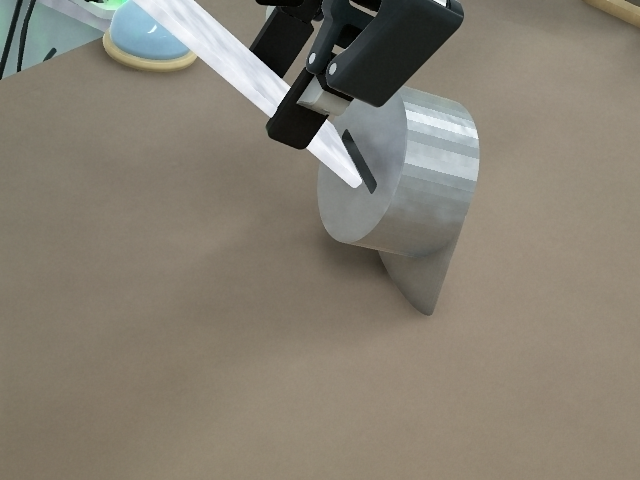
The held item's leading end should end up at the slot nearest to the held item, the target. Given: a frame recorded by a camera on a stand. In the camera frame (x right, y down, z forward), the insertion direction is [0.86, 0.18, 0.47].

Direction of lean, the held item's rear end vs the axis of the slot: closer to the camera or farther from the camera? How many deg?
12 degrees closer
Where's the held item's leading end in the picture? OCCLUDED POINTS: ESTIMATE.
(344, 157)
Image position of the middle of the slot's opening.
(358, 160)
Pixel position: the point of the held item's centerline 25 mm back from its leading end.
(314, 130)
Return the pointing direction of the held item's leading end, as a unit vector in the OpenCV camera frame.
[0.61, 0.48, 0.63]
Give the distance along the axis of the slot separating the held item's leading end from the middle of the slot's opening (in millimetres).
8.5
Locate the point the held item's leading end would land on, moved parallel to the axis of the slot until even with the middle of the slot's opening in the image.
(358, 160)
